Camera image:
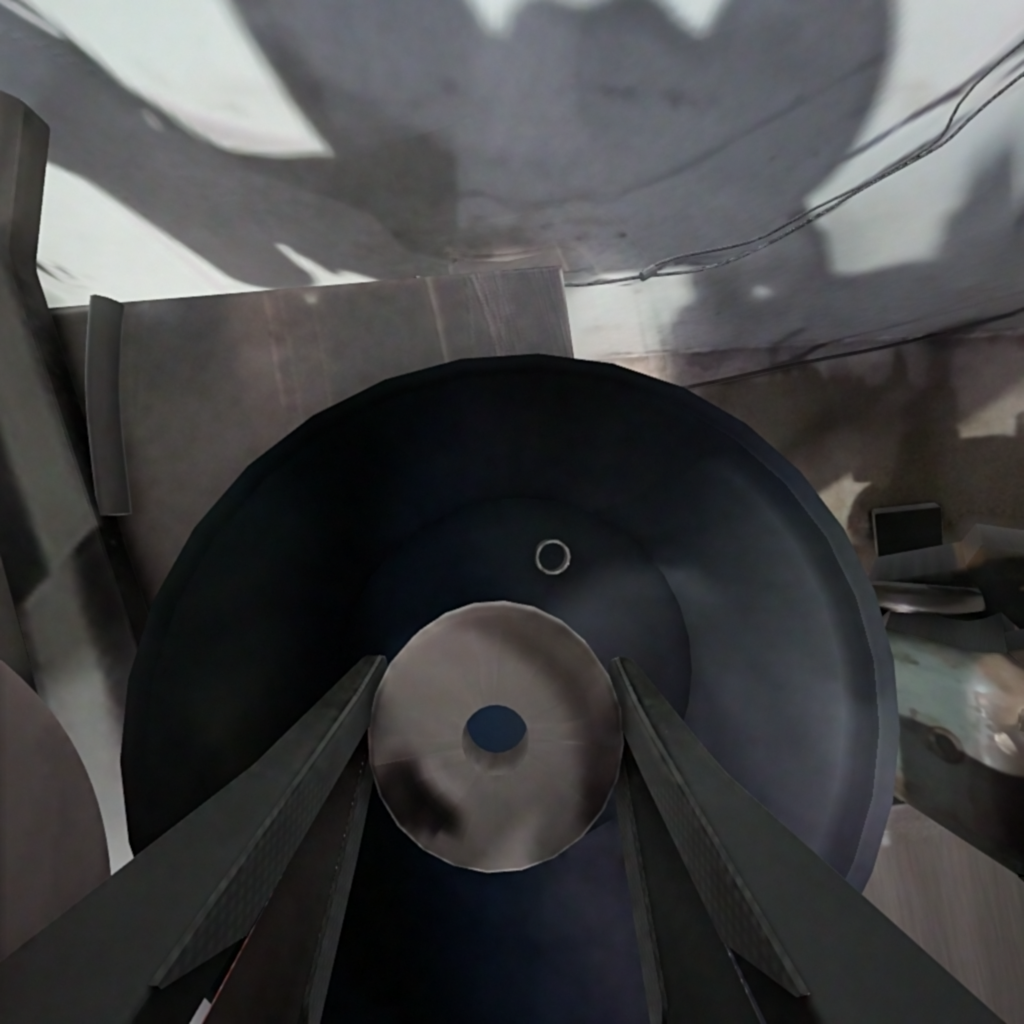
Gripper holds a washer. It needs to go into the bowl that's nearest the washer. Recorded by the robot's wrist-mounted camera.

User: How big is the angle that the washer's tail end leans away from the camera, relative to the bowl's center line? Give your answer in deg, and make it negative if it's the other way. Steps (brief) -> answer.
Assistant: If it were straight, the washer would be seen about 28° from end-on
It's seen about 23° from end-on
Its tail end leans 28 - 23 = 5° toward the camera, so its leading end points away from the camera
=> -5

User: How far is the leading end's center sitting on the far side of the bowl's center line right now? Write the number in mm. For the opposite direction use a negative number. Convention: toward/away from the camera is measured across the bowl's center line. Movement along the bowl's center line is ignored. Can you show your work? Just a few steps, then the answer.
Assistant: Leading end at (497, 720), bowl at (538, 744)
Gap along the axis ≈ 6.6 mm
Pushed straight in, it lands at (496, 706)
Its miss has a component of 44.7 px toward the camera
Scale that way ≈ 4.04 px/mm
Offset = 44.7 / 4.04 = 11.1 mm
=> -11.1

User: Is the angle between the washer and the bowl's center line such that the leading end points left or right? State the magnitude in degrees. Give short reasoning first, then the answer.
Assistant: Leading end at (497, 720)
10 mm back along its center line: (495, 742)
If it were straight, that would be at (498, 746)
The difference has a component of 2.6 px left
At about 4.94 px/mm, that's 2.6 / 4.94 = 0.5 mm
Its tail end leans asin(0.5 / 10) = 3° that way, so its leading end points right
=> right, 3 degrees
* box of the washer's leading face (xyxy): [378, 601, 615, 846]
